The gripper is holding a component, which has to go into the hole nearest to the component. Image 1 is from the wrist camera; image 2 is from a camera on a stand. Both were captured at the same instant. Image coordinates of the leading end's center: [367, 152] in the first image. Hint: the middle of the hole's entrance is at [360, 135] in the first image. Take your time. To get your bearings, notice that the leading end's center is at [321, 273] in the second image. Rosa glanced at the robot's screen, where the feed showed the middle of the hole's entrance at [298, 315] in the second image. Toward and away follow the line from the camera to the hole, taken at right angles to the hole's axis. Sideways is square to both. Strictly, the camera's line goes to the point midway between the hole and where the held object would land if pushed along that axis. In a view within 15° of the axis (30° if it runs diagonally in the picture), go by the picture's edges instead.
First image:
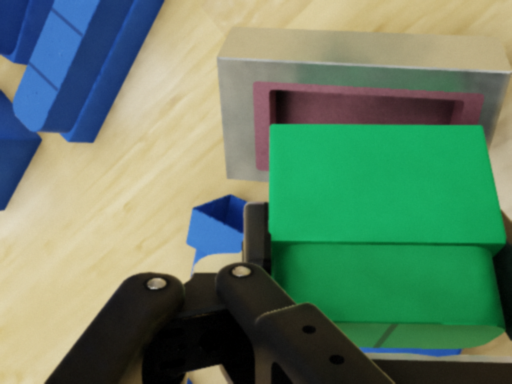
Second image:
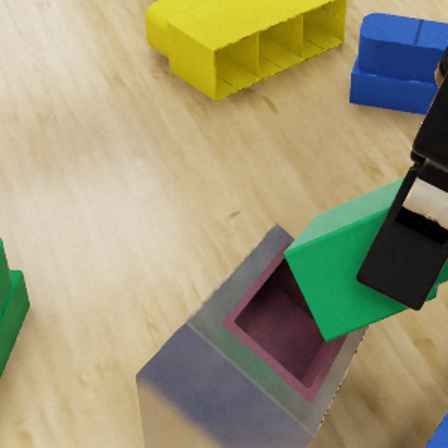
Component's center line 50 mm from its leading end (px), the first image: [381, 305]
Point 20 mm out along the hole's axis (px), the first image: [358, 169]
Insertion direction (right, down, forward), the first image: [0.17, -0.63, 0.76]
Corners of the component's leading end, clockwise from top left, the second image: [317, 213], [352, 290], [325, 343], [282, 253]
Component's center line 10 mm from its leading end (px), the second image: [348, 262]
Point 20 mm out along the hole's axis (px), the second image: [336, 277]
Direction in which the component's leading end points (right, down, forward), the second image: [-0.91, 0.38, 0.16]
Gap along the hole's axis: 16.2 mm
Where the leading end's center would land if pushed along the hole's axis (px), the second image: [291, 303]
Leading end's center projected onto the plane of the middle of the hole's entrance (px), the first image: [368, 125]
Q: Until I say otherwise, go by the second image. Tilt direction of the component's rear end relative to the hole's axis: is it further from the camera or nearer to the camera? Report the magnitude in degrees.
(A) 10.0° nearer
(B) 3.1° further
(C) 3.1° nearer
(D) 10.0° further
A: D
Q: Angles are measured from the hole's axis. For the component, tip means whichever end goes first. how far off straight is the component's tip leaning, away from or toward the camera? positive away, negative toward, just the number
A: -10.0°
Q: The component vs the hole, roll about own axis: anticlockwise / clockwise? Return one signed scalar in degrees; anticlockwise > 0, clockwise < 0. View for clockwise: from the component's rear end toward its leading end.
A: -3.0
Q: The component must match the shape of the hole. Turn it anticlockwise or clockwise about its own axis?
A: Anticlockwise
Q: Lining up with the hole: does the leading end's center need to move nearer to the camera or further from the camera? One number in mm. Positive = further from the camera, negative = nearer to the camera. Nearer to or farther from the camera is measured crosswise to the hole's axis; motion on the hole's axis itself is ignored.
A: -2.1
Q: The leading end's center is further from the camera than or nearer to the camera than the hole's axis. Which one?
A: Further
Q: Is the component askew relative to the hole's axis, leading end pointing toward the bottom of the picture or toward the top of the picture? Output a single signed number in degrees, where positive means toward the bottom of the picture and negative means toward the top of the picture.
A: -21.7
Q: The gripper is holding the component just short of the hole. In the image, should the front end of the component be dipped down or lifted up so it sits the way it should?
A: down
